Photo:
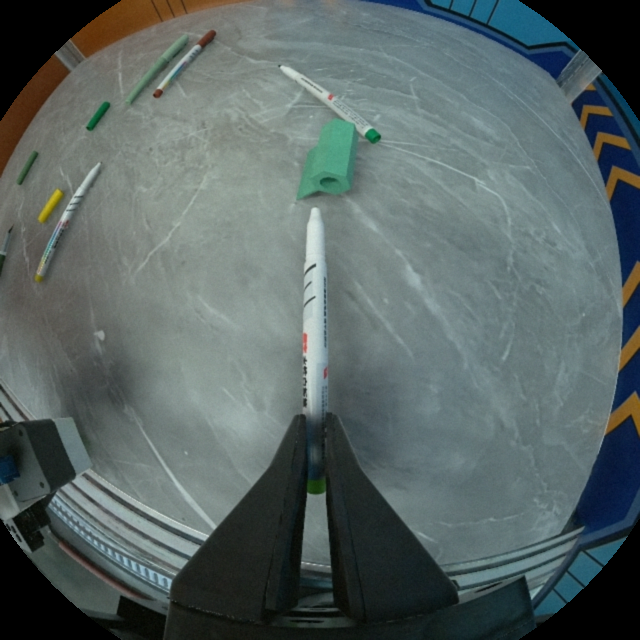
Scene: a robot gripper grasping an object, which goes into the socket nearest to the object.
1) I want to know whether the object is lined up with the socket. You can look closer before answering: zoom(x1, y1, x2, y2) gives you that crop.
zoom(250, 140, 400, 290)
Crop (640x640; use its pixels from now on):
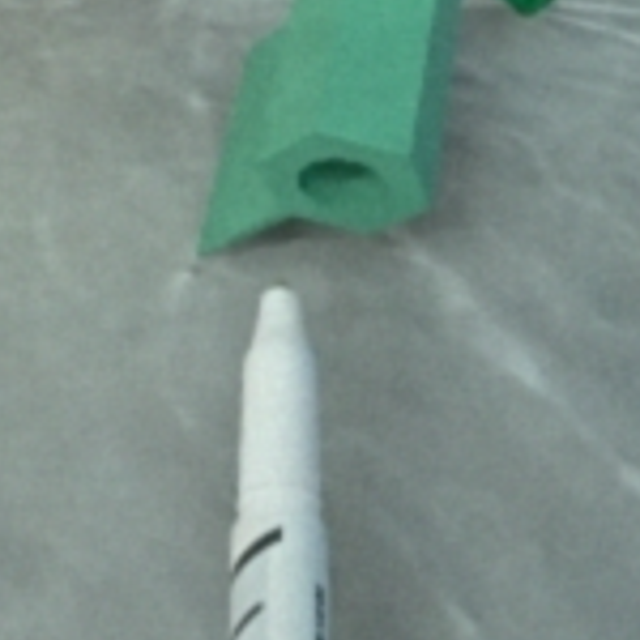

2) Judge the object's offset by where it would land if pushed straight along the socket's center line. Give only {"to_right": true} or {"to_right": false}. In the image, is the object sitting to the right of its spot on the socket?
{"to_right": false}

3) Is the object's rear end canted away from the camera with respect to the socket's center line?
no

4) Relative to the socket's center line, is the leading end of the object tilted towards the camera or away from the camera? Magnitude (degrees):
8.0 degrees away

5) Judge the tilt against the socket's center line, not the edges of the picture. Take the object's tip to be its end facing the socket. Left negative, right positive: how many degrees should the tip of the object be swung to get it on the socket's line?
8.8°

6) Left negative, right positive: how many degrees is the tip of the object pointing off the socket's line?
-8.8°

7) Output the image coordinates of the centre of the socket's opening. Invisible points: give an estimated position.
(343, 185)

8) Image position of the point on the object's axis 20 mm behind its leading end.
(279, 428)

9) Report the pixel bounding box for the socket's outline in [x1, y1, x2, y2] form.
[298, 159, 388, 210]

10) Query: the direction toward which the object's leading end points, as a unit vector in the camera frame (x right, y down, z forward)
[0.00, -0.98, 0.20]

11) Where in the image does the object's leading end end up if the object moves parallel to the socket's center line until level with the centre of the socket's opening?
(302, 176)
